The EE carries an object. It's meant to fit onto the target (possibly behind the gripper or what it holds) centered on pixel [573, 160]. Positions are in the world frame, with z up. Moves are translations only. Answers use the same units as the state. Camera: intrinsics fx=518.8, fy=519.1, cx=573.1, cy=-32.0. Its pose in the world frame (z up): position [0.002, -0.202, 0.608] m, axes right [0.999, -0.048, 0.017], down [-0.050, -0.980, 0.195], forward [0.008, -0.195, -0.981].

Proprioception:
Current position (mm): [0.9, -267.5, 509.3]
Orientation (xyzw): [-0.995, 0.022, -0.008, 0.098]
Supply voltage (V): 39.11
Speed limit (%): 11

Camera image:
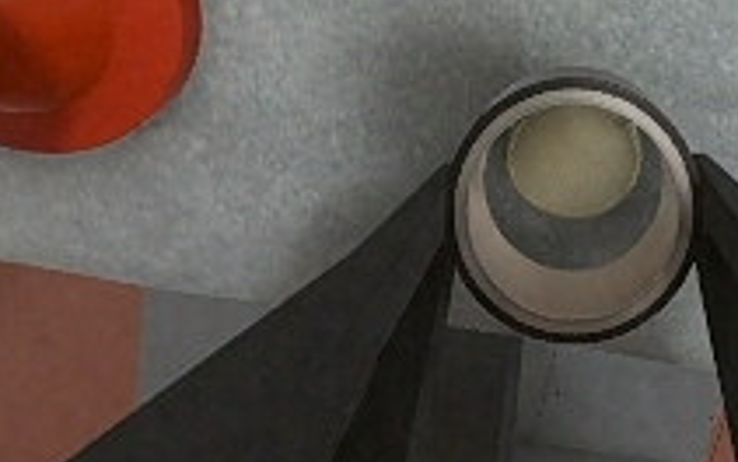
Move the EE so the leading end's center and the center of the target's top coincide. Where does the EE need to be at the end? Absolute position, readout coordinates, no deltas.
[1.1, -268.0, 501.7]
